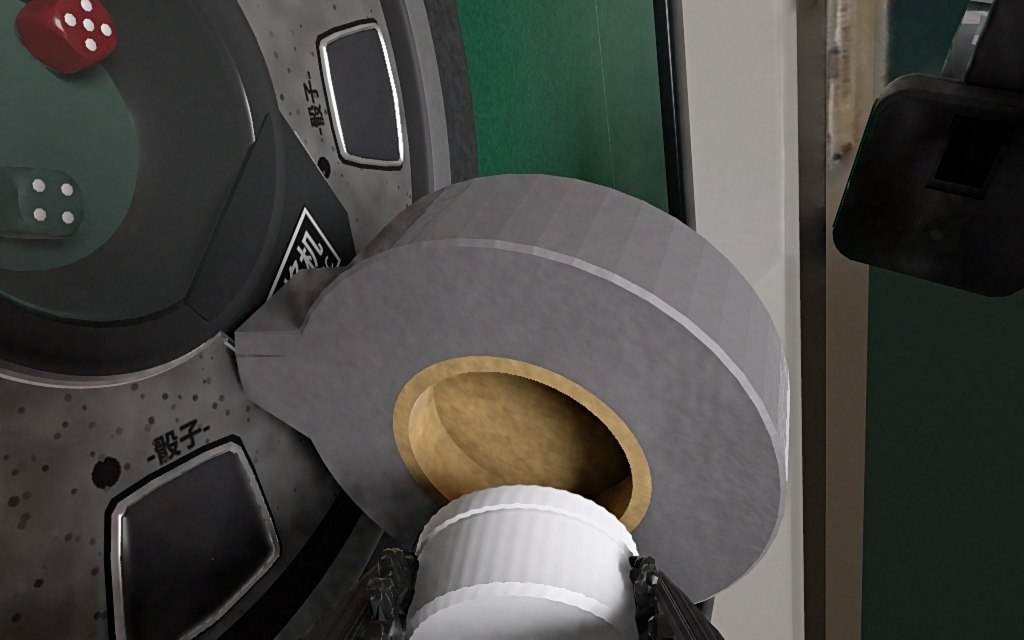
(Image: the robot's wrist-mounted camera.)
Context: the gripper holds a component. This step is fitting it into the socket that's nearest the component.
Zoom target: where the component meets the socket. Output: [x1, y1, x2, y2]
[290, 70, 860, 640]
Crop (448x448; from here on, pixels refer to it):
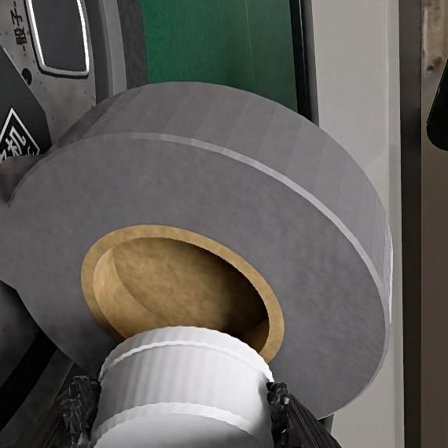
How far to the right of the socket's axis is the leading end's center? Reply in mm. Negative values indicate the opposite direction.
6.5
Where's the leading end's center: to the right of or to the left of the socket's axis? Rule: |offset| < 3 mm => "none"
Right
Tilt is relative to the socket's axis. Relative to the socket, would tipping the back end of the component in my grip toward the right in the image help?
No
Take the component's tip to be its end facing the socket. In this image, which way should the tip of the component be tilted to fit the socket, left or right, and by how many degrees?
Right, 14 degrees
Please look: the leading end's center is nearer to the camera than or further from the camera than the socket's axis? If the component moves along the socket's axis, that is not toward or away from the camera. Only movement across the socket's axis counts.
Further
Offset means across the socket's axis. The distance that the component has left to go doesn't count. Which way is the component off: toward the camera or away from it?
Away from the camera, 7.2 mm.
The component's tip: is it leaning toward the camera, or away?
away
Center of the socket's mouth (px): (177, 309)
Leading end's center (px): (186, 384)
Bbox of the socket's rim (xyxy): [93, 237, 269, 370]
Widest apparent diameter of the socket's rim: 186 px
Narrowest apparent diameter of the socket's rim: 119 px
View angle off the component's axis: 53 degrees
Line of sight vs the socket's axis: 51 degrees
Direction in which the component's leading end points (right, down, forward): [0.06, -0.56, 0.83]
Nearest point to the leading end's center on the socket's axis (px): (160, 347)
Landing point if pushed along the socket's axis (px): (200, 345)
